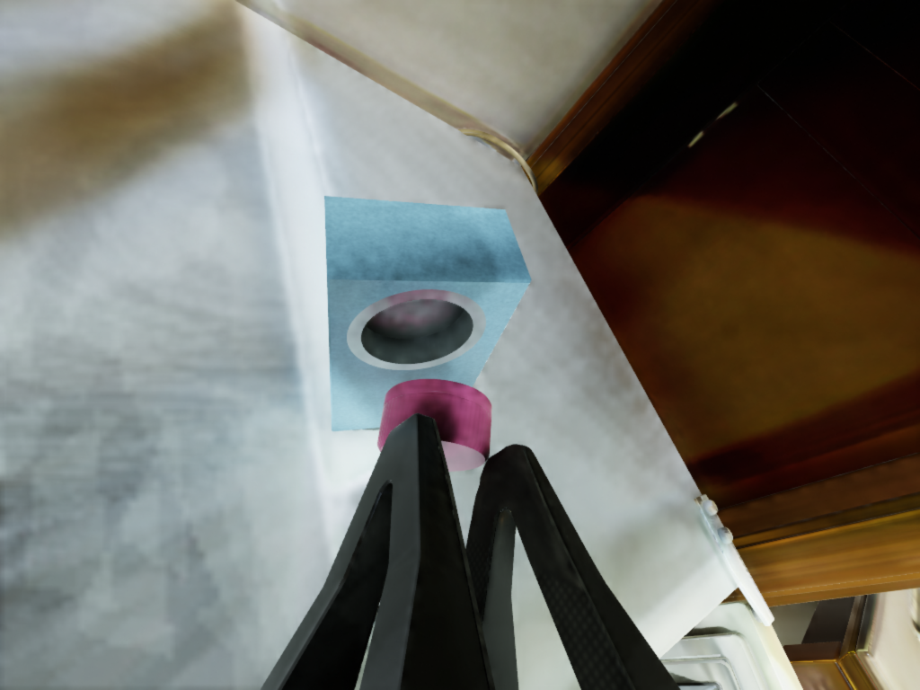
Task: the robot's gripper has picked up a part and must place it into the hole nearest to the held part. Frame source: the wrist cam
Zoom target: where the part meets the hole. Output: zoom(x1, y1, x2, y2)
zoom(300, 230, 550, 480)
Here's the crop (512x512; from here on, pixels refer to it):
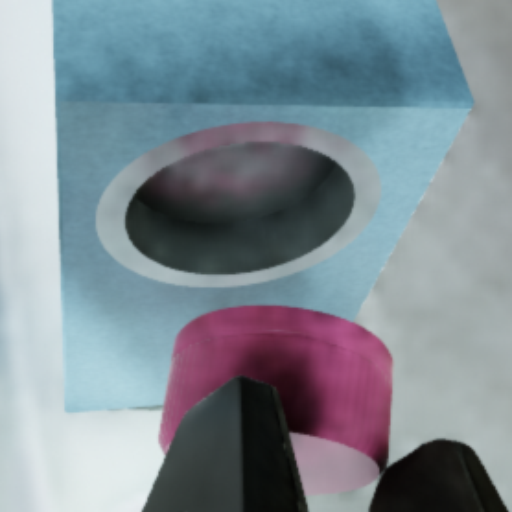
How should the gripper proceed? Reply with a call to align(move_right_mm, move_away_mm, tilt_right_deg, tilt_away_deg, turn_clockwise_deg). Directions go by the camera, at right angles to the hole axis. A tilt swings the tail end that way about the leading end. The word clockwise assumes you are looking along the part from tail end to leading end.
align(-2.4, -13.6, 15, 0, 0)
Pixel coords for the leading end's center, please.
[284, 353]
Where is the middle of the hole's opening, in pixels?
[242, 215]
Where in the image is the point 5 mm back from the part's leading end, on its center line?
[280, 386]
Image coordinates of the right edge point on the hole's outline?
[354, 196]
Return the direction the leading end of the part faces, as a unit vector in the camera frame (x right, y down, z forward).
[0.07, -0.85, 0.53]
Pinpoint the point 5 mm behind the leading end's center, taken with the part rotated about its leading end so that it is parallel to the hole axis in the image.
[290, 386]
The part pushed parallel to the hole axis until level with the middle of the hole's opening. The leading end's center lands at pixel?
[267, 261]
